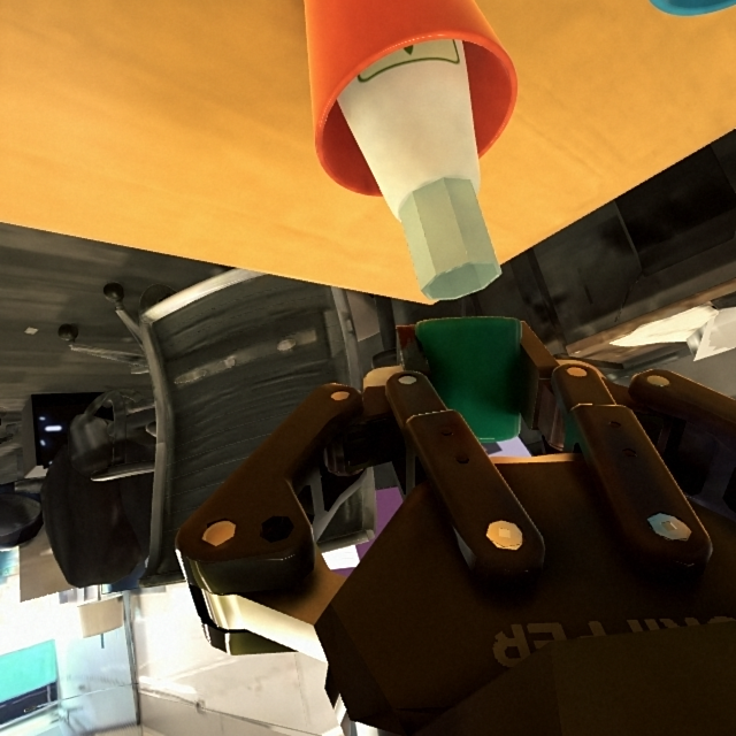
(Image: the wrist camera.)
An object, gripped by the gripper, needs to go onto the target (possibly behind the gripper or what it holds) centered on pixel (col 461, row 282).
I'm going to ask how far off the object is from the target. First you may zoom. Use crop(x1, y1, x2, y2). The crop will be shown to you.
crop(330, 170, 560, 400)
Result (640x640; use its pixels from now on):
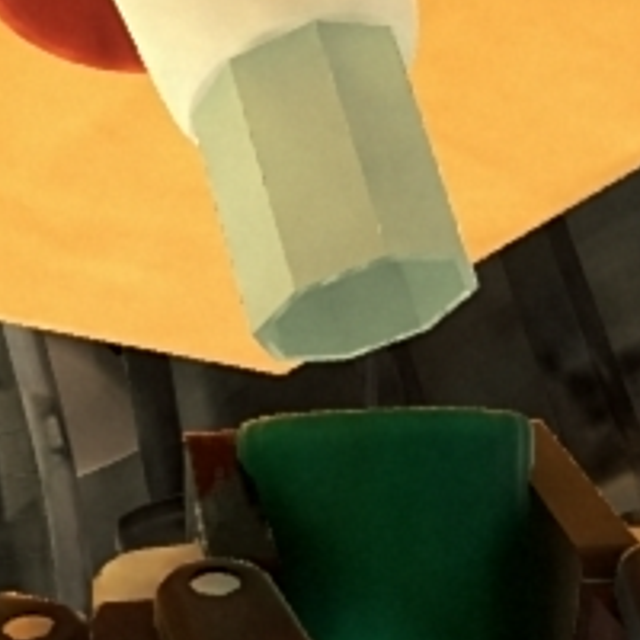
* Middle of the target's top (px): (365, 312)
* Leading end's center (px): (381, 418)
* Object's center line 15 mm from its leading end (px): (382, 543)
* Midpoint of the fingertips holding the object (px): (355, 495)
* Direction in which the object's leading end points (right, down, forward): [-0.02, -1.00, -0.03]
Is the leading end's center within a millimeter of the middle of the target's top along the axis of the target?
No
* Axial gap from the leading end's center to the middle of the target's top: 15.0 mm
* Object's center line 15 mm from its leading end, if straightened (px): (417, 535)
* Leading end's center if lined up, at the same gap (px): (399, 421)
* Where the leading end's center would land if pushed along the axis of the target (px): (347, 307)
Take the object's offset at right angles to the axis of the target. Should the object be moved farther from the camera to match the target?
Yes
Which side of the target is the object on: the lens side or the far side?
the lens side
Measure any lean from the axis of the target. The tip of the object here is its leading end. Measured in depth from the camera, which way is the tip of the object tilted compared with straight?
Toward the camera
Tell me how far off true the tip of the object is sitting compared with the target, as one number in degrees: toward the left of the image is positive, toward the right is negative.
-16°
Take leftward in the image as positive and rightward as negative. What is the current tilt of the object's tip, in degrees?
-16°
